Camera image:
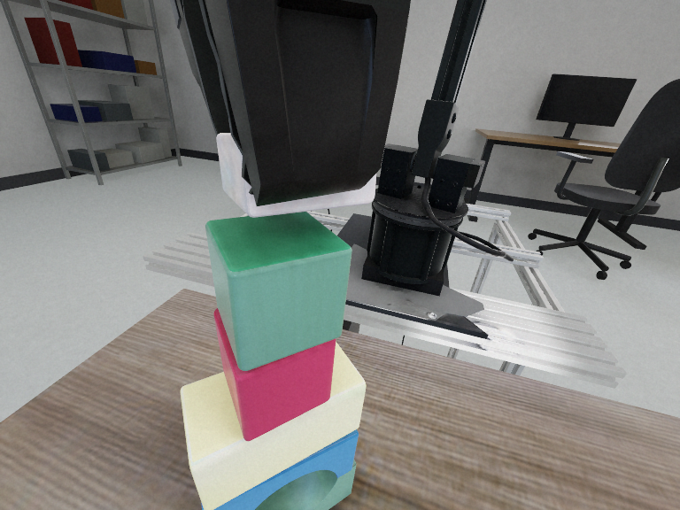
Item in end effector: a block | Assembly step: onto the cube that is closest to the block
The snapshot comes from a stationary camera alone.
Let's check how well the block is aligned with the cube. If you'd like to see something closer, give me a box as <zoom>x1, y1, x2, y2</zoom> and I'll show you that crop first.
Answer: <zoom>70, 80, 360, 370</zoom>
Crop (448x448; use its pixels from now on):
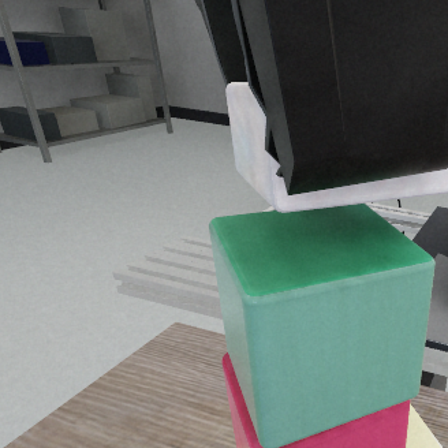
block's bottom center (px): [346, 182]
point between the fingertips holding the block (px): [340, 153]
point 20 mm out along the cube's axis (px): [313, 109]
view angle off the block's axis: 78°
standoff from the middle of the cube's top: 8 mm
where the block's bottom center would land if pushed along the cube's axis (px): [346, 225]
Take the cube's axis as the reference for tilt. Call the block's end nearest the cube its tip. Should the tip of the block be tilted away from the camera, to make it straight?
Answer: Yes
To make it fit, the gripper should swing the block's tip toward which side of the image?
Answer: Left
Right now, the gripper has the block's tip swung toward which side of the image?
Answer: Right
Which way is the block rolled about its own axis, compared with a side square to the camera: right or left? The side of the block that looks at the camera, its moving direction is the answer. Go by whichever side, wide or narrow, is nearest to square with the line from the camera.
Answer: right
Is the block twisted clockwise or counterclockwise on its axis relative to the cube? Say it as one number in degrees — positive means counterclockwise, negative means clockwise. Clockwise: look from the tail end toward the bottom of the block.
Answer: -1
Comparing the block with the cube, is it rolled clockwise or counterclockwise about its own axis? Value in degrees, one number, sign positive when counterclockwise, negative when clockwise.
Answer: -1
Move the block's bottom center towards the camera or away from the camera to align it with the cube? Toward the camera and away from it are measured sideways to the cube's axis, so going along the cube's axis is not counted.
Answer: towards
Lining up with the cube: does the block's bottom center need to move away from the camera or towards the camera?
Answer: towards
